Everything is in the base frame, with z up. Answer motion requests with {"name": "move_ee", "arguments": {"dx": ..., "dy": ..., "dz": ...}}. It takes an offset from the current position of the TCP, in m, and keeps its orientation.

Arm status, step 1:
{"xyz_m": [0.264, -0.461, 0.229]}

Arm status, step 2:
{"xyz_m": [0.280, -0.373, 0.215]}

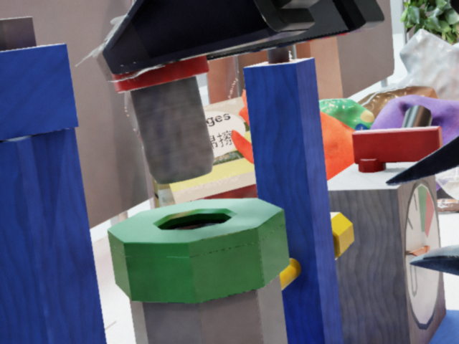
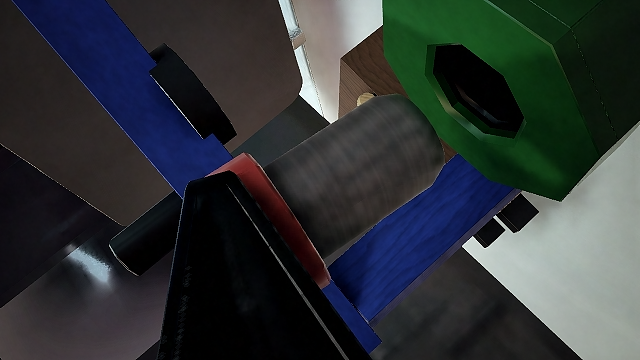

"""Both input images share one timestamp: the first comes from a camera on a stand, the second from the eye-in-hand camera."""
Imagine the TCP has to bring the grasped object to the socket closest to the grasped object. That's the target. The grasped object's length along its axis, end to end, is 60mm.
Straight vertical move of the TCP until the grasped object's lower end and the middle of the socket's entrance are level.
{"name": "move_ee", "arguments": {"dx": 0.000, "dy": 0.000, "dz": -0.016}}

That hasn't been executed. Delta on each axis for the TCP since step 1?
[0.016, 0.088, -0.014]

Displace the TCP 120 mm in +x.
{"name": "move_ee", "arguments": {"dx": 0.120, "dy": 0.000, "dz": 0.000}}
